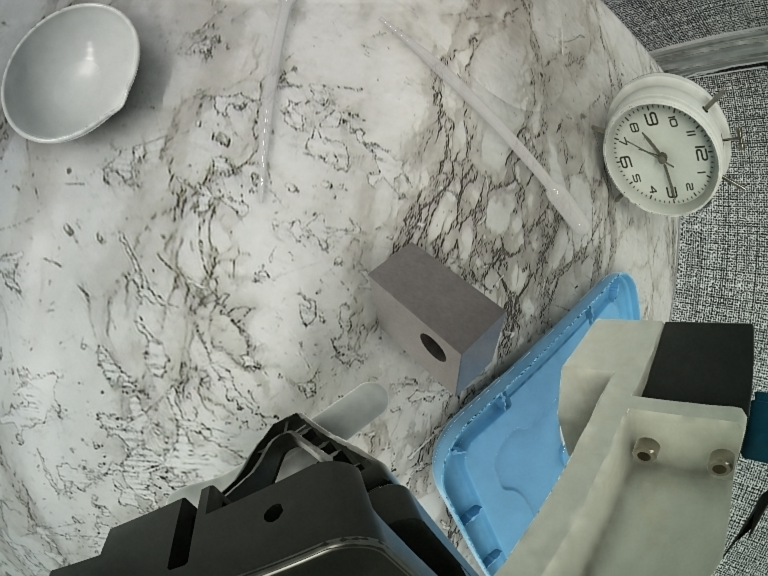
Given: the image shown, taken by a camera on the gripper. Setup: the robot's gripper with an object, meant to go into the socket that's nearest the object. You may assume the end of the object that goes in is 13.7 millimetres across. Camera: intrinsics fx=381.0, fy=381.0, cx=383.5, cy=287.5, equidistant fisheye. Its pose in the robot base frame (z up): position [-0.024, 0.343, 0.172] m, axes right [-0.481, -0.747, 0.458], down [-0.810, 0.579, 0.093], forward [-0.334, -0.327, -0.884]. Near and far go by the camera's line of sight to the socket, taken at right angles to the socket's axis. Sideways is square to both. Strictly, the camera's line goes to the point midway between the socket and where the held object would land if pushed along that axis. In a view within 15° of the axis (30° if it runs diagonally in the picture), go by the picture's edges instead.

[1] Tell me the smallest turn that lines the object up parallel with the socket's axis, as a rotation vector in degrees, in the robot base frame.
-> [2, 0, 3]

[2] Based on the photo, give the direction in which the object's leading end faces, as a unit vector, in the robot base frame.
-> [-0.05, -1.00, 0.04]

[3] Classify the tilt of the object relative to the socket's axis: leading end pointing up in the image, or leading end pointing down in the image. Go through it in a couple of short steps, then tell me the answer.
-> Leading end at (384, 389)
30 mm back along its center line: (319, 436)
If it were straight, that would be at (323, 440)
The difference has a component of 5.3 px up in the image
At about 2.74 px/mm, that's 5.3 / 2.74 = 1.9 mm
Its rear end leans asin(1.9 / 30) = 4° that way, so its leading end points down in the image
=> Down

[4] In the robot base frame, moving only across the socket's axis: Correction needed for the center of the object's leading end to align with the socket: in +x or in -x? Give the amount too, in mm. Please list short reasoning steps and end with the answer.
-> Move down in the image ≈ 0.2 mm, along [-0.84, 0.00, 0.54]
Move away from the camera ≈ 4.5 mm, along [-0.54, 0.00, -0.84]
x: 0.2 × -0.84 + 4.5 × -0.54 = -2.6 mm
=> -x, 2.6 mm

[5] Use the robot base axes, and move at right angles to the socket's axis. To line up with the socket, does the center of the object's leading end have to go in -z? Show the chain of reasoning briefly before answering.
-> Move down in the image ≈ 0.2 mm, along [-0.84, 0.00, 0.54]
Move away from the camera ≈ 4.5 mm, along [-0.54, 0.00, -0.84]
z: 0.2 × 0.54 + 4.5 × -0.84 = -3.7 mm
=> Yes

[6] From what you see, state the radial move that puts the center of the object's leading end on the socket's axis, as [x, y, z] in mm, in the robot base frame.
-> [-2.6, 0.0, -3.7]

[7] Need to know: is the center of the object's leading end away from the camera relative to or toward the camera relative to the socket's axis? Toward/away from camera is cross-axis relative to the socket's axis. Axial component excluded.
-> Toward

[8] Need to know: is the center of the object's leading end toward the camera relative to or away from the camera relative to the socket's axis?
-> Toward

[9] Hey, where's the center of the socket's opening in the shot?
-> (432, 347)

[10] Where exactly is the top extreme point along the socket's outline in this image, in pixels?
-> (420, 334)

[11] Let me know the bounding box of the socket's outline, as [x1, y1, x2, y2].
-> [420, 333, 446, 361]

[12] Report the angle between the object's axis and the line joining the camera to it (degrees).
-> 81°

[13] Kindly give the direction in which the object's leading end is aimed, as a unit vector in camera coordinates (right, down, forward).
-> [0.79, -0.53, 0.31]

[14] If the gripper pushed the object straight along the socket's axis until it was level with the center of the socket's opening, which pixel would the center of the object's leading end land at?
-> (435, 345)
